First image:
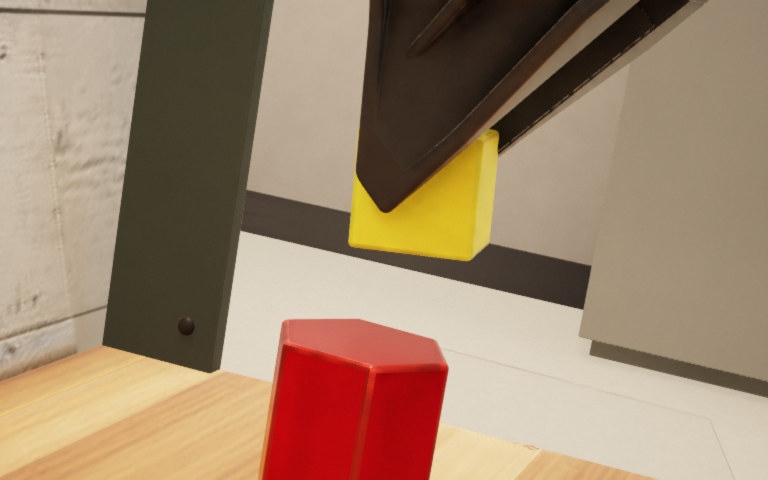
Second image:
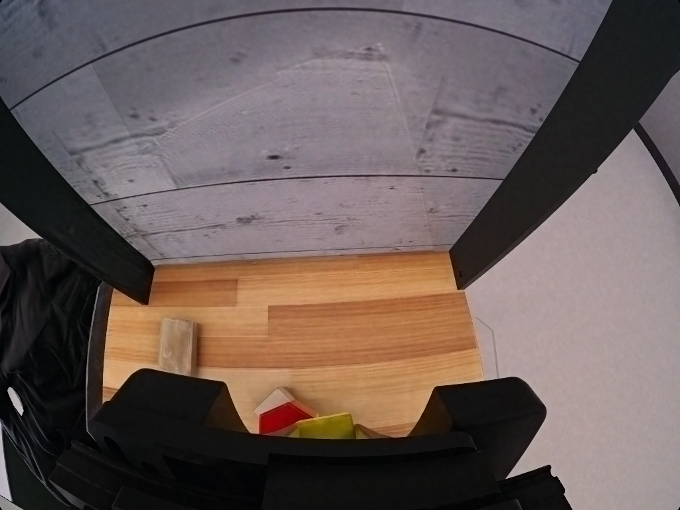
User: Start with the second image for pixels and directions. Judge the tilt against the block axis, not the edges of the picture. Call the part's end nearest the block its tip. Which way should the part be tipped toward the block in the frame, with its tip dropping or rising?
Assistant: rising
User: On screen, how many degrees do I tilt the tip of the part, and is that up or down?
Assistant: 5°, up
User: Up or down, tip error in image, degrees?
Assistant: Down 5°
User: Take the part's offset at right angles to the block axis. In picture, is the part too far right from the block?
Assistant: Yes
